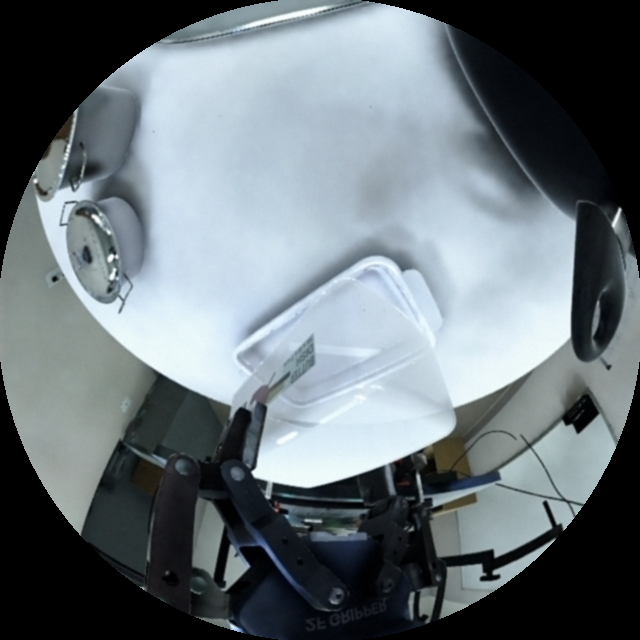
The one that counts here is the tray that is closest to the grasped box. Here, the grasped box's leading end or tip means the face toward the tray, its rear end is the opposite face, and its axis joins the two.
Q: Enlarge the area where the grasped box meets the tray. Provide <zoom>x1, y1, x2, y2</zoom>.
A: <zoom>170, 160, 520, 510</zoom>
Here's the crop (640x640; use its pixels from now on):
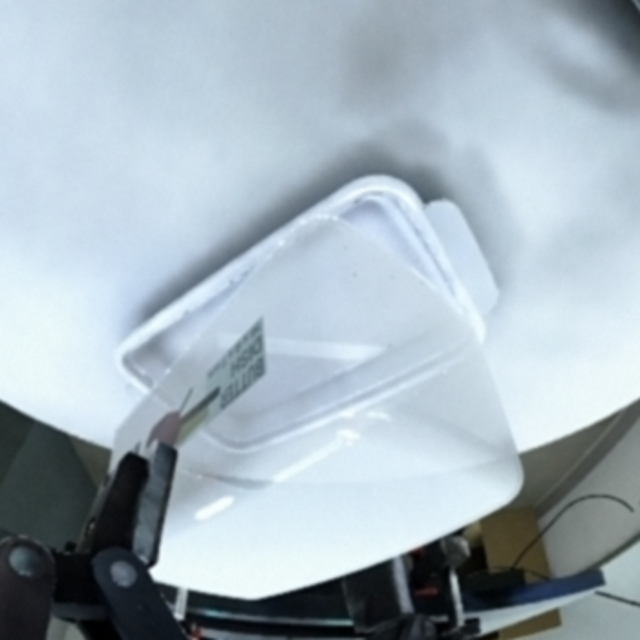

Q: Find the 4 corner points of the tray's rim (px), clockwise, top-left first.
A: (111, 361), (390, 178), (484, 343), (233, 454)

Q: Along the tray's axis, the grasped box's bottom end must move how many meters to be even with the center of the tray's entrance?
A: 0.025 m

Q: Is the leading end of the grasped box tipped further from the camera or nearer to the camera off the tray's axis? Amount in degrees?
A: 1° nearer

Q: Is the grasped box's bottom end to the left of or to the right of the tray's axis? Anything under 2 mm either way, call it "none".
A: Left

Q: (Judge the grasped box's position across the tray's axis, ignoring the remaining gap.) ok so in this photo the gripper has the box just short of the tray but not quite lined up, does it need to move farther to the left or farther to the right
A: farther to the right

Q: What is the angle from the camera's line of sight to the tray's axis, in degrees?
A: 44

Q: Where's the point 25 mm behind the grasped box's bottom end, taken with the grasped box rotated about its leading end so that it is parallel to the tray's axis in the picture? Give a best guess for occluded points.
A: (272, 455)

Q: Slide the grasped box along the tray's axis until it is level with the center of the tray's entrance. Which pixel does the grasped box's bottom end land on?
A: (280, 358)

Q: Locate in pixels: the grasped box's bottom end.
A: (277, 401)

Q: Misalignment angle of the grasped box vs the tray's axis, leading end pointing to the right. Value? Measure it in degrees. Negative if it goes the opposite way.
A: -4

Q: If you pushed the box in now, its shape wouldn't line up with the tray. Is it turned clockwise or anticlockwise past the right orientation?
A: It's turned anticlockwise past it.

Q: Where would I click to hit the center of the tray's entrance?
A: (290, 357)

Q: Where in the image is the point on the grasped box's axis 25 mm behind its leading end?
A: (278, 456)

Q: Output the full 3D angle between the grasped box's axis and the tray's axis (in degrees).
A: 4
